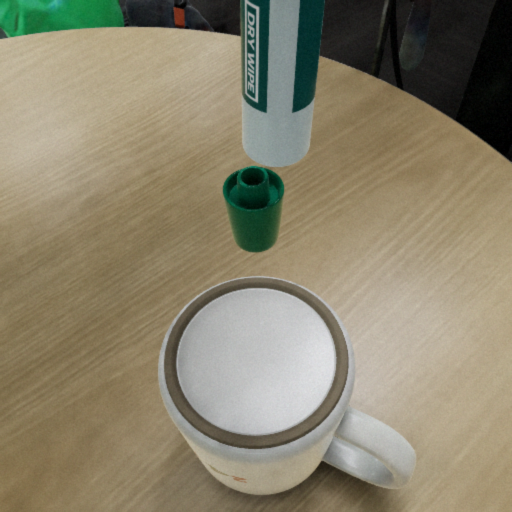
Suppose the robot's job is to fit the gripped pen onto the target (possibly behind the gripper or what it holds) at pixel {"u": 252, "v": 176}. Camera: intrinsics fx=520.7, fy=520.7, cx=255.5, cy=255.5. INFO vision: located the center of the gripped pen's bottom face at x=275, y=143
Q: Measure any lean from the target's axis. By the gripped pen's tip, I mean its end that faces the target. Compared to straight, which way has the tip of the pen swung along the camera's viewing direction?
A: Away from the camera

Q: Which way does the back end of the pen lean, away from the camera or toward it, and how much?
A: Toward the camera, 1.6 degrees.

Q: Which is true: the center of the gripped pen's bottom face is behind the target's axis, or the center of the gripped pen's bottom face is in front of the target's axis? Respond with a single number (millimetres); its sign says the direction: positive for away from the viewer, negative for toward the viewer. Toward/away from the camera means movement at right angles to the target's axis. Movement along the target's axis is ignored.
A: -2.2

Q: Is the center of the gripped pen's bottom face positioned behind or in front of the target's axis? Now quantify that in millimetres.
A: 2.2 mm in front

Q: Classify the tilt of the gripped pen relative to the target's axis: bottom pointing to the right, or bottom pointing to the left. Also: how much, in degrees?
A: 2.0 degrees left

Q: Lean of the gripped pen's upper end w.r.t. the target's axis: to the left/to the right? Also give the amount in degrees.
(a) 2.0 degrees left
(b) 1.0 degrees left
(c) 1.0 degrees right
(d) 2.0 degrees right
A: d

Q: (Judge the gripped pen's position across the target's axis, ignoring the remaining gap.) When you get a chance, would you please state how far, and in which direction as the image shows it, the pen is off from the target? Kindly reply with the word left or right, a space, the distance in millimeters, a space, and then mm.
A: right 6.9 mm

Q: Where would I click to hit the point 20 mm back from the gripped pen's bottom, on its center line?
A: x=278, y=82

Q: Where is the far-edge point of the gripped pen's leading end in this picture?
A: x=274, y=120

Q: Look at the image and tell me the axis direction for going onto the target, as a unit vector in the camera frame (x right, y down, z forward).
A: [0.04, 0.58, 0.81]

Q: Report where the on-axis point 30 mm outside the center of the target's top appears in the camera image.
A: x=247, y=91

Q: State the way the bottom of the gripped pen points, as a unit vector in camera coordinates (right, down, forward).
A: [0.00, 0.56, 0.83]

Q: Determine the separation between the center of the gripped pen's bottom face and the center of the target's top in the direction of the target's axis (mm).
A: 14.4

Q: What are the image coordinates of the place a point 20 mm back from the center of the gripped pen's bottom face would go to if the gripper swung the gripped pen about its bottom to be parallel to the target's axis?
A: x=275, y=80

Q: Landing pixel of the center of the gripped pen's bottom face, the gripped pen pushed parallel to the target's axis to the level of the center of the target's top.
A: x=276, y=180

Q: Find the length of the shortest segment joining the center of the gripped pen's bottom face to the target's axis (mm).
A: 7.2
